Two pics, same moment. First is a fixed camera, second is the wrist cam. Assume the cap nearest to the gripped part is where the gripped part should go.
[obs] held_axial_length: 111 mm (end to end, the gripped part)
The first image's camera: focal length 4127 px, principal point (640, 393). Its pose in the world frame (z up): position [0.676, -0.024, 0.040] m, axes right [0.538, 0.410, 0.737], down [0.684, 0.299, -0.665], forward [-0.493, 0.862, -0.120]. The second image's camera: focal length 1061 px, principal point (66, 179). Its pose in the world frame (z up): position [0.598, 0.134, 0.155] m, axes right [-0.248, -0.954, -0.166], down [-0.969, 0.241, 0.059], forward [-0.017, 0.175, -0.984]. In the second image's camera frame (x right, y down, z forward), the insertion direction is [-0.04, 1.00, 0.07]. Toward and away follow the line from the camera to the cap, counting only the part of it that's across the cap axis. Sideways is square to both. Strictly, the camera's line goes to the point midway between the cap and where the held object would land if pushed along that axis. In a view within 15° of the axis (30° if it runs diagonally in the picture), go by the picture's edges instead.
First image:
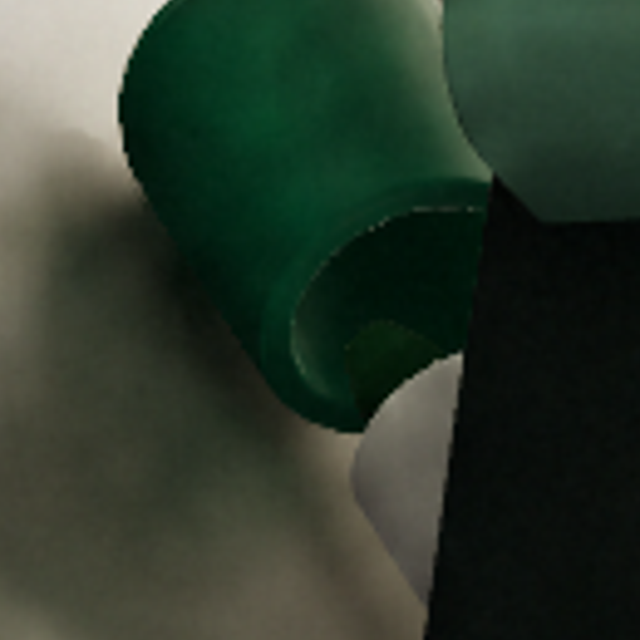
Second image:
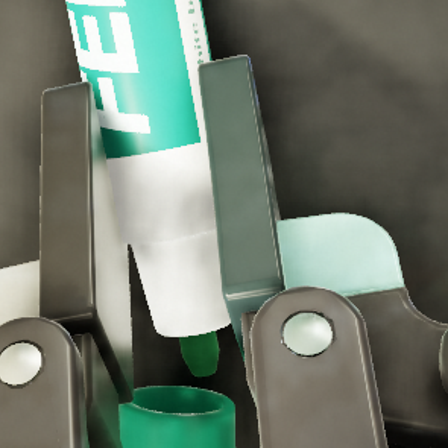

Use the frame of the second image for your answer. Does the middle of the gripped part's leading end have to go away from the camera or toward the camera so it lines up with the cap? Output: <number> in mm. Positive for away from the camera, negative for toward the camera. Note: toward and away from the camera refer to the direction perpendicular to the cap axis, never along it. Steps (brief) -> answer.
The second image: leading end at (204, 374), cap at (177, 400)
The first image: leading end at (369, 343), cap at (416, 312)
Let g be the gap along the axis, d the offset away from the second image's camera, and s the offset to the right in the second image
s ≈ 3.6 mm
In the second image it looks 3.8 mm out along the axis: 0.96 g + 0.27 d = 3.8
In the first image it looks -2.8 mm across the axis (right is positive): -0.97 d - 0.26 s = -2.8
Solving: g = 3.4 mm, d = 1.9 mm
Answer: -1.9
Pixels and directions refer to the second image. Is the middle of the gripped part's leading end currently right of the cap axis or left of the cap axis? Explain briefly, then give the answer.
Leading end at (204, 374), cap at (177, 400)
Gap along the axis ≈ 3.5 mm
Pushed straight in, it lands at (203, 398)
Its miss has a component of 25.8 px right
Scale that way ≈ 7.23 px/mm
Offset = 25.8 / 7.23 = 3.6 mm
Answer: Right
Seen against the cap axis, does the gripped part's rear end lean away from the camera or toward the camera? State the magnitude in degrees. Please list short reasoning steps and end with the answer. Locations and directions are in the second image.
If it were straight, the gripped part would be seen about 76° from end-on
It's seen about 73° from end-on
Its rear end leans 76 - 73 = 3° toward the camera, so its leading end points away from the camera
Answer: Toward, 3°
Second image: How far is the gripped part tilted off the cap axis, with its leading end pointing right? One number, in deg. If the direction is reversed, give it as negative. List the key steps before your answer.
Leading end at (204, 374)
50 mm back along its center line: (136, 20)
If it were straight, that would be at (224, 14)
The difference has a component of 86.6 px left
At about 7.38 px/mm, that's 86.6 / 7.38 = 11.7 mm
Its rear end leans asin(11.7 / 50) = 14° that way, so its leading end points right
Answer: 14
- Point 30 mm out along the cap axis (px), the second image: (188, 184)
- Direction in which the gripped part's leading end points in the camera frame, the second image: [0.20, 0.98, 0.09]
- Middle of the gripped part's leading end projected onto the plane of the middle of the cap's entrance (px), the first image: (345, 305)
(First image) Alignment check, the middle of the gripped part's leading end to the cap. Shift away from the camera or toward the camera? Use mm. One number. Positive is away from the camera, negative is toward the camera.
2.9
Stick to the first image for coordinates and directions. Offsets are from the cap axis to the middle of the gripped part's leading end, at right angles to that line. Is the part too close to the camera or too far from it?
Too close
